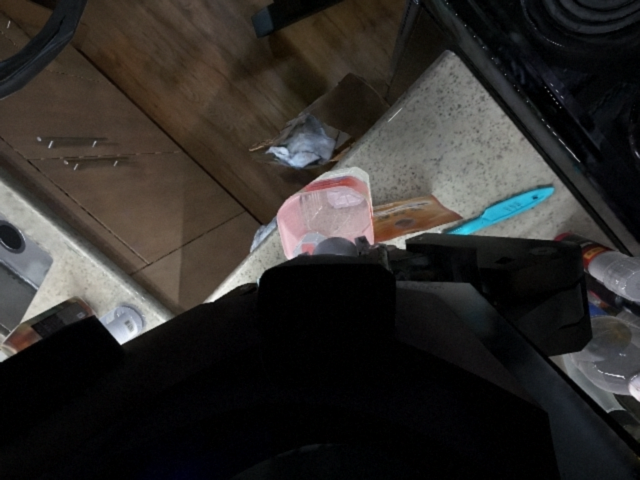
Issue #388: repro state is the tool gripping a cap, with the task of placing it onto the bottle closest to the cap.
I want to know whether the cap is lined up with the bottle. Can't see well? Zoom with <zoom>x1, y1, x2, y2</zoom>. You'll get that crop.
<zoom>270, 160, 430, 320</zoom>
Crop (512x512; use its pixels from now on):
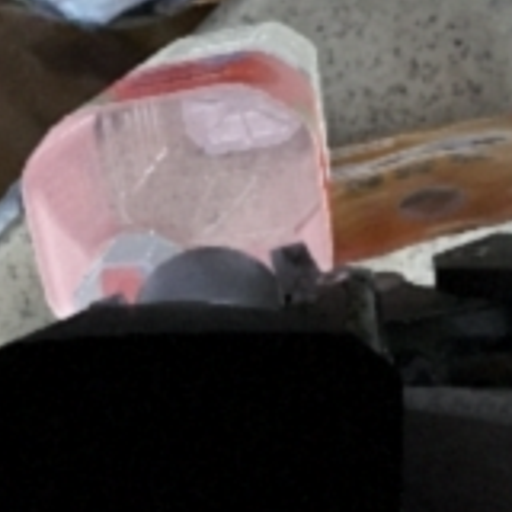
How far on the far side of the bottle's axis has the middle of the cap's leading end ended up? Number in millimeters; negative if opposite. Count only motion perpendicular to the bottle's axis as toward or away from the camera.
-13.7
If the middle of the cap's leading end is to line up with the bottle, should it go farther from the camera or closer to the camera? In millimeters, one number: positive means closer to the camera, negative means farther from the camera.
-13.7
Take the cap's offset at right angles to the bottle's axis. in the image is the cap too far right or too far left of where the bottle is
too far right
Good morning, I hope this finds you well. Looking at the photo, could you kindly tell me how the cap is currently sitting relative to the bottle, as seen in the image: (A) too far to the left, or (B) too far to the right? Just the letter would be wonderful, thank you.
B
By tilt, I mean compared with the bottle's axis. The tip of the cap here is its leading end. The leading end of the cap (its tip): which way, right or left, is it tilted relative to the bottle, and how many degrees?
Left, 8.4°
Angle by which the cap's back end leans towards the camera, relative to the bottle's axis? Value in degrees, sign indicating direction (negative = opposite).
3.1
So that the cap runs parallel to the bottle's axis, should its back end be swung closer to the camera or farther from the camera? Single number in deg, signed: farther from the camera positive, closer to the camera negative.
3.1
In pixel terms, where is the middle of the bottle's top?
[129, 313]
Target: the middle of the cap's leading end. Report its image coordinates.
[211, 321]
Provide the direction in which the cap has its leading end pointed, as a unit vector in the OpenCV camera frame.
[0.01, -0.34, 0.94]
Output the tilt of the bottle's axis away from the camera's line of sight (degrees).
26.5
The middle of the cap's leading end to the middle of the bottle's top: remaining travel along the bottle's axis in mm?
16.9 mm
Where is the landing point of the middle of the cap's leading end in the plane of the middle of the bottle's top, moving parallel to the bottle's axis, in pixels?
[219, 290]
